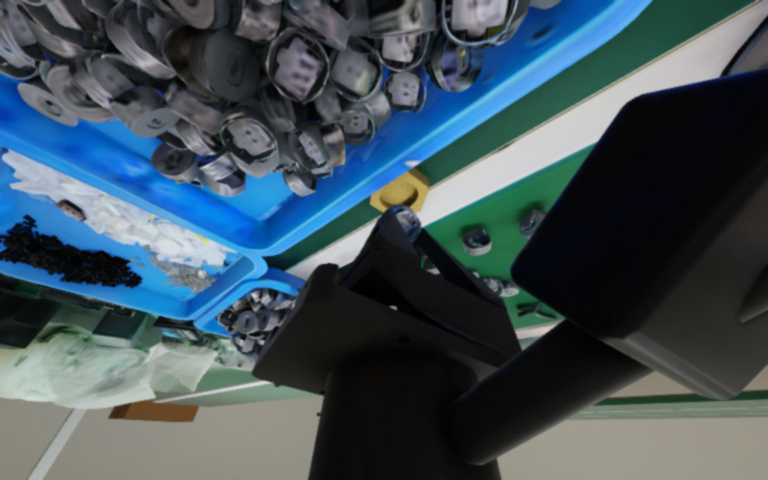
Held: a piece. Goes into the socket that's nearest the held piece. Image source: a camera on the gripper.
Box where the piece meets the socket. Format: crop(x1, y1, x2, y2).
crop(330, 100, 470, 240)
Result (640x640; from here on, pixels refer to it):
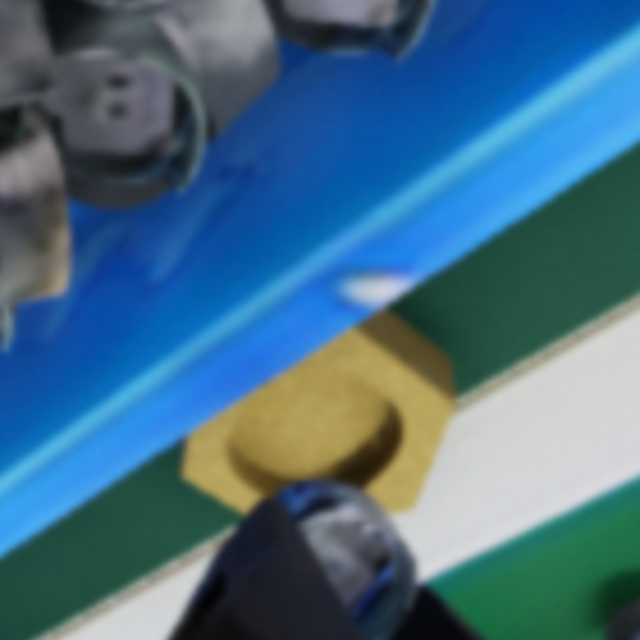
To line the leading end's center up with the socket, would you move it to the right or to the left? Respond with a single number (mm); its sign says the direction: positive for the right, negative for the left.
1
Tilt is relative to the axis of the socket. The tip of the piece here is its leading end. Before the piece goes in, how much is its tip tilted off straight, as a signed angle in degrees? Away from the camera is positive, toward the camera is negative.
+21°
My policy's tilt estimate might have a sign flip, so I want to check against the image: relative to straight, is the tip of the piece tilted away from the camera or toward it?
The tip is tilted away from the camera.
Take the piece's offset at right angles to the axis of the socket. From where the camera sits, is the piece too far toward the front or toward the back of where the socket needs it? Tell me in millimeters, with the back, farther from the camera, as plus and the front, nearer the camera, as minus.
-9 mm
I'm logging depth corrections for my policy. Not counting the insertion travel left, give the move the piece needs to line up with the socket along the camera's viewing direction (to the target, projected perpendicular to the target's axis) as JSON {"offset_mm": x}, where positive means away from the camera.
{"offset_mm": 9}
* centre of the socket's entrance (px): (313, 443)
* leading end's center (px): (311, 562)
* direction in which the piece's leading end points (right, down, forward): [-0.14, -0.49, 0.86]
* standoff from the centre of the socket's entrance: 38 mm
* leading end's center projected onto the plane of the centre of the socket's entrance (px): (308, 403)
